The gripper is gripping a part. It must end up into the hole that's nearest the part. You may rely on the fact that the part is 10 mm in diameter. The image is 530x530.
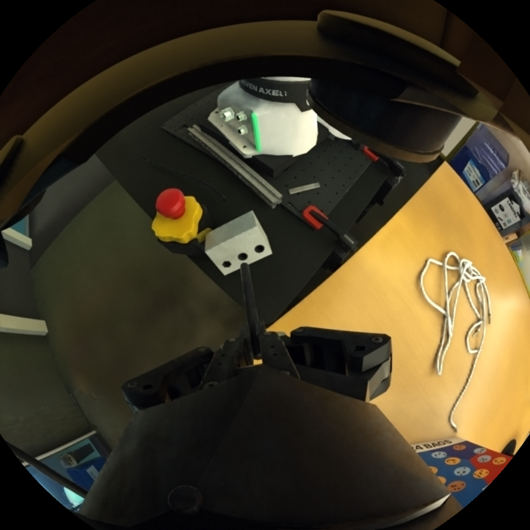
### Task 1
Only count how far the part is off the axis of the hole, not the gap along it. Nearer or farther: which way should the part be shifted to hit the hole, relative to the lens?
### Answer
Farther
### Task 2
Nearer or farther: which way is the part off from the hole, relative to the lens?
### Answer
Nearer
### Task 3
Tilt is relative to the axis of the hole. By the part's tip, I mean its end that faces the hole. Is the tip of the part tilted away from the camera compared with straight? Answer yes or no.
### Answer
yes
